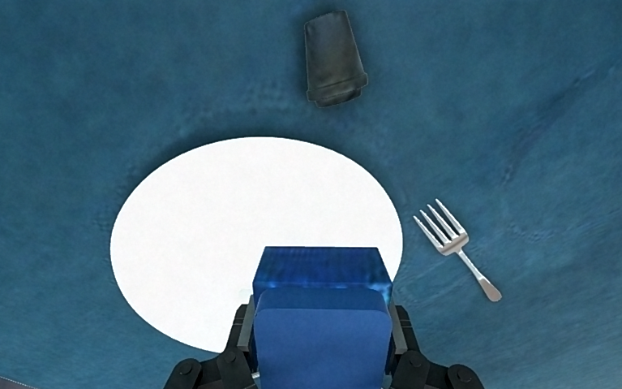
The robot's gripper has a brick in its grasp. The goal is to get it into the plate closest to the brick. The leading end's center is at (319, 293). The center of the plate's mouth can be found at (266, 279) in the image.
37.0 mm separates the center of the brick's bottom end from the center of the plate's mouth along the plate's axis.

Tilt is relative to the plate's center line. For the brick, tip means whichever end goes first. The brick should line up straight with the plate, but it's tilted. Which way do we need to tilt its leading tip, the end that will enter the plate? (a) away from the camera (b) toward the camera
b

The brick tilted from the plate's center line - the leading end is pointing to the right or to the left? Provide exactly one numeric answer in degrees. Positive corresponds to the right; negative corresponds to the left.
9

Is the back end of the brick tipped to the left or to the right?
left

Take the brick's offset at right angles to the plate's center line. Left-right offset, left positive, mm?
-35 mm

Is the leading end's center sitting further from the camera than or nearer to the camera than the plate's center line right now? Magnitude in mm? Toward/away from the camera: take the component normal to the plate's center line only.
nearer, 17 mm

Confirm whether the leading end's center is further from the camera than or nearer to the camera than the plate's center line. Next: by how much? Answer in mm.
nearer, 17 mm
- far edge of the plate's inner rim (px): (282, 351)
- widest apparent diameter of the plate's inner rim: 281 px
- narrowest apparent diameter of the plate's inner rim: 207 px
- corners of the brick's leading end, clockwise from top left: (264, 245), (378, 246), (367, 333), (271, 331)
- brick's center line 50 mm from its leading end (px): (320, 354)
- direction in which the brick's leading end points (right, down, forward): [0.05, -0.48, 0.87]
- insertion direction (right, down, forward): [-0.13, -0.65, 0.75]
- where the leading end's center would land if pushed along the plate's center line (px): (310, 255)
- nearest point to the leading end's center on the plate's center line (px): (268, 318)
